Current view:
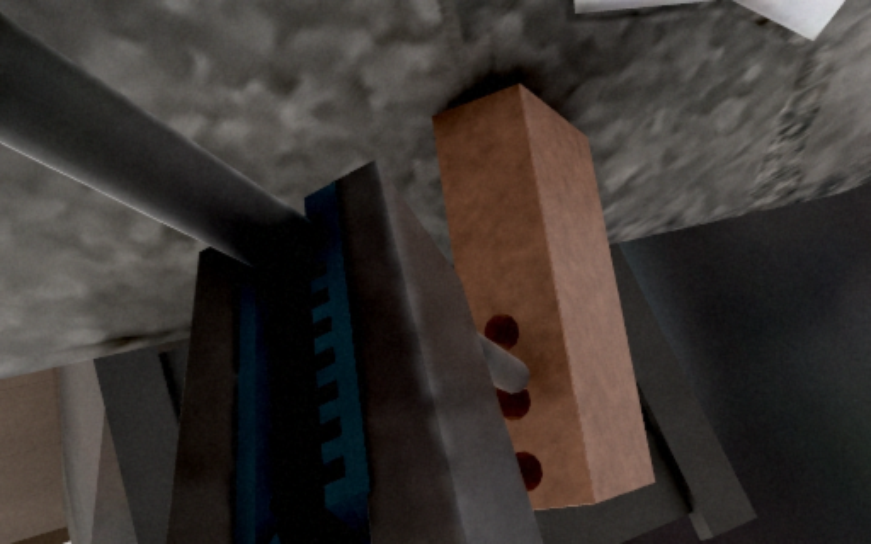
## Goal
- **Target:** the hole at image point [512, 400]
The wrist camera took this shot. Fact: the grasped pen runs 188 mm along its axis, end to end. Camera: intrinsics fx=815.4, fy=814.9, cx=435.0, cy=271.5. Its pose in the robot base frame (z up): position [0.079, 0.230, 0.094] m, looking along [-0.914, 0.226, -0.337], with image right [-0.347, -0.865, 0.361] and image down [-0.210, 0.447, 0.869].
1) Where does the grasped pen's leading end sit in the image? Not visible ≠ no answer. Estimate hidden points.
(515, 377)
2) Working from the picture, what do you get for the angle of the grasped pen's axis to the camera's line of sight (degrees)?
16.2
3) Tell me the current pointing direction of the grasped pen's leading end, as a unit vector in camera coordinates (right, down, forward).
[0.33, 0.26, 0.91]
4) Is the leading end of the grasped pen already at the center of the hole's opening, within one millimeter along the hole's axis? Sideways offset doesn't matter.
no
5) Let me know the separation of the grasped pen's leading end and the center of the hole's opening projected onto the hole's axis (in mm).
5
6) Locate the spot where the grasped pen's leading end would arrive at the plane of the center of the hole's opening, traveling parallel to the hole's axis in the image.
(524, 378)
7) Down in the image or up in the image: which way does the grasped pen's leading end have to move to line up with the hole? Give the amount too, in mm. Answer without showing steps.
5 mm down
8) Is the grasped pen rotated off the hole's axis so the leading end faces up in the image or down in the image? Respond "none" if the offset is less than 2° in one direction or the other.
down
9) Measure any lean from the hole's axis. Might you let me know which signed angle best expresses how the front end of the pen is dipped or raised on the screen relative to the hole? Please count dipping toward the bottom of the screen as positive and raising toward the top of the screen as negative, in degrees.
+7.2°
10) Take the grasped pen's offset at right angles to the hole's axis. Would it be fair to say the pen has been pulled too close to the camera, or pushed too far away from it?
pulled
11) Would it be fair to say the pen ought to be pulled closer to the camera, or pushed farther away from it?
pushed
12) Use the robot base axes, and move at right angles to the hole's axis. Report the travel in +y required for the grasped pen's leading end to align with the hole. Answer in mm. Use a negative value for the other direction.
5
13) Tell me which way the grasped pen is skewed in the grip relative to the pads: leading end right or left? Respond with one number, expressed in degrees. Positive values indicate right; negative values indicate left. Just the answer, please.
0.0
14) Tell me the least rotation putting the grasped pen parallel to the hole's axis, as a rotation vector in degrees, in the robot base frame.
[0, -2, 12]
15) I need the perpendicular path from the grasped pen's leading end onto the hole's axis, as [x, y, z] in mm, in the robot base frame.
[-0.9, 4.9, 3.4]
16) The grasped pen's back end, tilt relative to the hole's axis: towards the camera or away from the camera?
towards
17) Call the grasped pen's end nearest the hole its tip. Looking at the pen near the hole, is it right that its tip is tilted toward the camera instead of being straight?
No
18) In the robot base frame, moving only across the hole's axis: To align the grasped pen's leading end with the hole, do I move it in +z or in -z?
+z
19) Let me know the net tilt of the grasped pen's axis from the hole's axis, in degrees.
12.4
